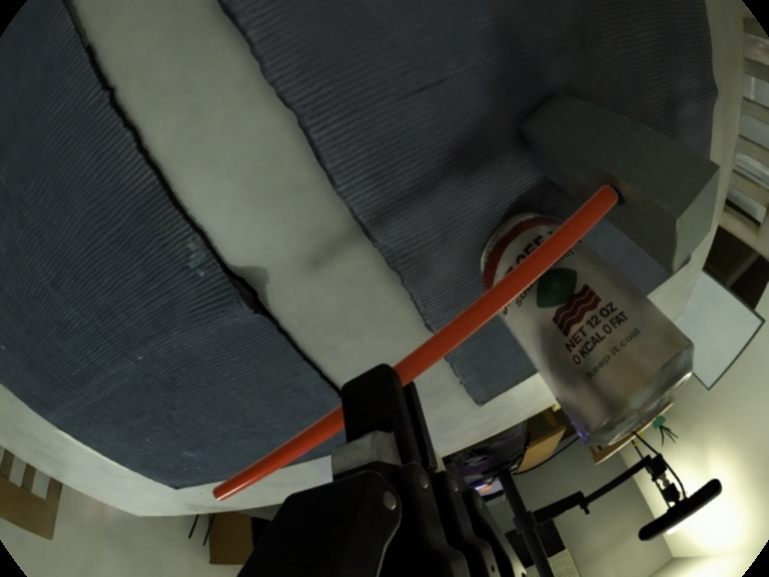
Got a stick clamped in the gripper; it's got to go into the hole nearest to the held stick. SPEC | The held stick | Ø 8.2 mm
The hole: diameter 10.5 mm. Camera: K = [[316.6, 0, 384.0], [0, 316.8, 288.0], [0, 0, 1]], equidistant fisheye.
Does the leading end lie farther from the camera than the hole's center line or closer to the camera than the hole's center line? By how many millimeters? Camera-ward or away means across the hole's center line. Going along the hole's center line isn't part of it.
Closer, 0.6 mm

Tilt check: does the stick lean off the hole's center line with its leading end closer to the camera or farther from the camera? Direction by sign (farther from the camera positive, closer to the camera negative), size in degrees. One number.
9.9

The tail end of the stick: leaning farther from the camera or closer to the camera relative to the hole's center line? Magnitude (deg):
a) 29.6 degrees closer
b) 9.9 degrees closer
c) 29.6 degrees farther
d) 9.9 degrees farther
b

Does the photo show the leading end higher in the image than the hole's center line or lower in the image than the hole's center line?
Higher

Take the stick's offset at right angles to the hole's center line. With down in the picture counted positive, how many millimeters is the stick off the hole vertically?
-2.1 mm
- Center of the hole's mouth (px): [616, 195]
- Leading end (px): [610, 193]
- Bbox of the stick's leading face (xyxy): [602, 184, 618, 202]
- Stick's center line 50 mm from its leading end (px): [523, 275]
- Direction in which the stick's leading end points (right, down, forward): [0.76, -0.63, -0.13]
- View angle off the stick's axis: 55.4 degrees
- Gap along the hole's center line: 1.9 mm
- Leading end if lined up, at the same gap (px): [613, 198]
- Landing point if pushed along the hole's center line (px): [613, 190]
